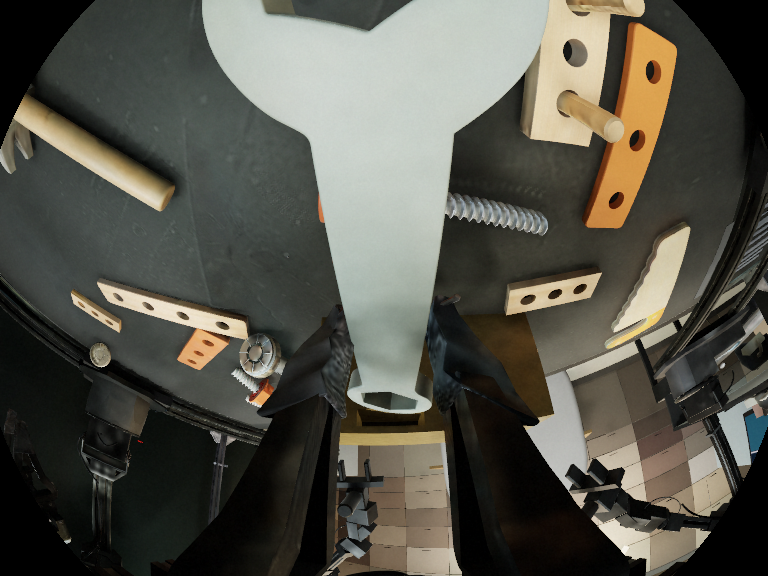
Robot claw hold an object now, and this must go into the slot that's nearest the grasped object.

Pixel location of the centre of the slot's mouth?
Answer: x=390, y=417

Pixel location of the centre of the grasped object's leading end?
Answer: x=391, y=403

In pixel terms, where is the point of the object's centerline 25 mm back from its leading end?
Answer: x=390, y=387

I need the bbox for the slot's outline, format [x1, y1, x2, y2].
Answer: [356, 407, 424, 426]

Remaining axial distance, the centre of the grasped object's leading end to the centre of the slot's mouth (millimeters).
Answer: Hard to tell from nearly end-on: roughly 14 to 31 mm. A side view would help.

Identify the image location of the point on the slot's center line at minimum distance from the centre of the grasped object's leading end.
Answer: x=391, y=408

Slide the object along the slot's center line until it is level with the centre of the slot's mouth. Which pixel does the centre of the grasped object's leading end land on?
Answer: x=390, y=413

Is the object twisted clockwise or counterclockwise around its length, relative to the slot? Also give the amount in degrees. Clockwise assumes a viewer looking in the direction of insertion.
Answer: 10° clockwise

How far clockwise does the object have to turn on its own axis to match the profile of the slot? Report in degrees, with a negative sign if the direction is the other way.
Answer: -10

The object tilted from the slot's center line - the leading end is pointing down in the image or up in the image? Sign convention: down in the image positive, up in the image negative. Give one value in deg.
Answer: 0

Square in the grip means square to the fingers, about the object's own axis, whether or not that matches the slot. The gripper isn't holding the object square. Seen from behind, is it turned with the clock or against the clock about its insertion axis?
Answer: It's turned with the clock.

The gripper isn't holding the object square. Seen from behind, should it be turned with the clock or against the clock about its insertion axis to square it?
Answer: It should be turned against the clock.

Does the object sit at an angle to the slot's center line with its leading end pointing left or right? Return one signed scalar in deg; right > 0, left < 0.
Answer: 1

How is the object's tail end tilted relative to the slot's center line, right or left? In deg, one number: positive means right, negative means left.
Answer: -1

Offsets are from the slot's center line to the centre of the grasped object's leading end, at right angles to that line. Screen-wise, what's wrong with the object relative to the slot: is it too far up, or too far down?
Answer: It's too far up on the screen.

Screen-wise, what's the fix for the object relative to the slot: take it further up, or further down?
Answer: Take it further down on the screen.
